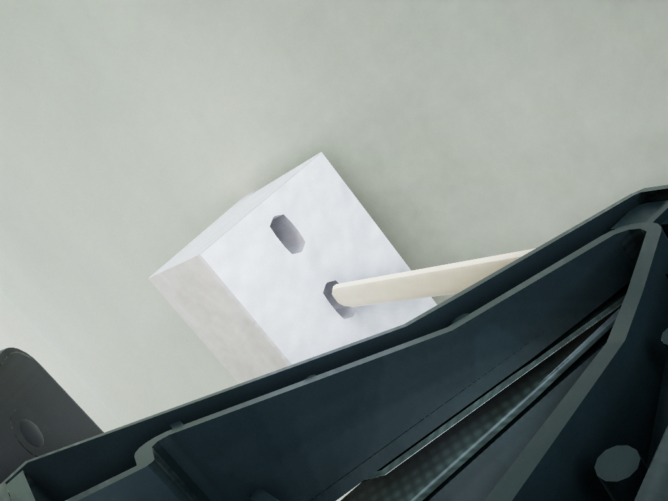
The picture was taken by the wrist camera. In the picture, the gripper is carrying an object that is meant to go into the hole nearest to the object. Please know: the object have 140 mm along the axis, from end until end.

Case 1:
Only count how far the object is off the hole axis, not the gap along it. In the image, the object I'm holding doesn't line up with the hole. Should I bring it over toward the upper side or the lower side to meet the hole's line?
lower
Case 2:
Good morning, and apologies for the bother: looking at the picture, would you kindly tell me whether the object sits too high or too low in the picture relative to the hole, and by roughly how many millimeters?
Too high, by 0.7 mm
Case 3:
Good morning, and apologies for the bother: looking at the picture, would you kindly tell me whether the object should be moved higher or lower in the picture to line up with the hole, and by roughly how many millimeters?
Lower, by 0.7 mm
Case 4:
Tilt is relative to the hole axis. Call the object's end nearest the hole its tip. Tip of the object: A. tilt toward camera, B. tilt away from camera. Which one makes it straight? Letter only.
B
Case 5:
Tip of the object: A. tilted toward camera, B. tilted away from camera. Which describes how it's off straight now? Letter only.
A
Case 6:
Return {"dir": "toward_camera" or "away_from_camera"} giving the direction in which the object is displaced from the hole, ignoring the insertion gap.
{"dir": "toward_camera"}
